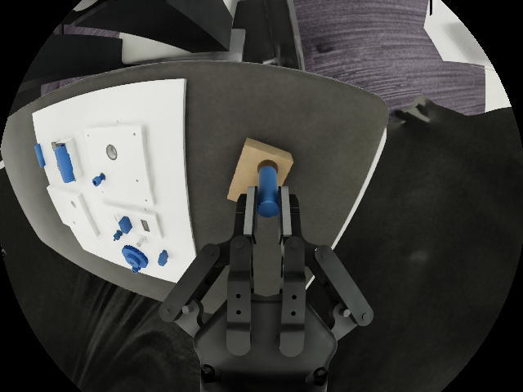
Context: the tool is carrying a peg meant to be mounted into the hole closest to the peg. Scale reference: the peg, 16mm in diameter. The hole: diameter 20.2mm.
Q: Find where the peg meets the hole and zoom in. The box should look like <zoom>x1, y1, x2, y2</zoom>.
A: <zoom>220, 150, 320, 250</zoom>
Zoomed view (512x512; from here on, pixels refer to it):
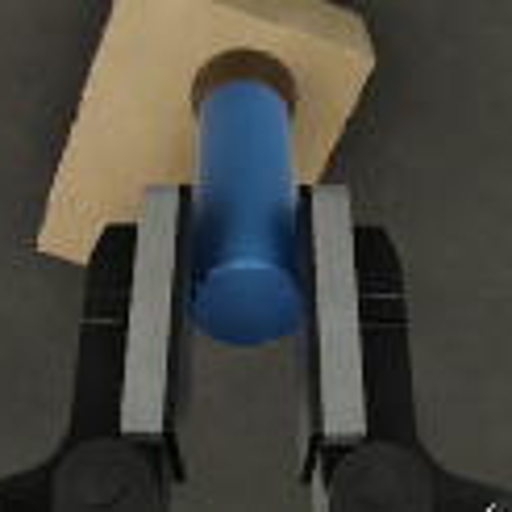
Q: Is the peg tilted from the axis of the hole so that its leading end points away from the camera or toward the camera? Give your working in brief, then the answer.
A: If it were straight, the peg would be seen about 26° from end-on
It's seen about 31° from end-on
Its tail end leans 31 - 26 = 5° away from the camera, so its leading end points toward the camera
=> toward
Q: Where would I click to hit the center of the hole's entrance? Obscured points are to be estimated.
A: x=243, y=98
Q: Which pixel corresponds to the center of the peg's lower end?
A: x=243, y=116
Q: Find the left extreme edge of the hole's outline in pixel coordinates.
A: x=189, y=98
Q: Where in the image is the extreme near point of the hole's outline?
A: x=243, y=47
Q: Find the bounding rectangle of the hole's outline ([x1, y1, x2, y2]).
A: [189, 48, 297, 146]
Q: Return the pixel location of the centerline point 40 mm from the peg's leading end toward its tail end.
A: x=246, y=262
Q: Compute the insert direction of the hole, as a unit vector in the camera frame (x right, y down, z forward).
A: [0.03, -0.55, 0.83]
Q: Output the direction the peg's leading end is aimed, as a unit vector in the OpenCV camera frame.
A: [0.02, -0.62, 0.78]
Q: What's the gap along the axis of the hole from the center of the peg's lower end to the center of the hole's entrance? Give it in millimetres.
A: 7.6 mm
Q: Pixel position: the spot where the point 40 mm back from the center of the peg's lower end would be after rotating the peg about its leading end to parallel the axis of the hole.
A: x=243, y=243
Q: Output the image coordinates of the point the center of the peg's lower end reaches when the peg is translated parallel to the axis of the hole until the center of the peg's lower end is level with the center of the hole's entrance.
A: x=243, y=98
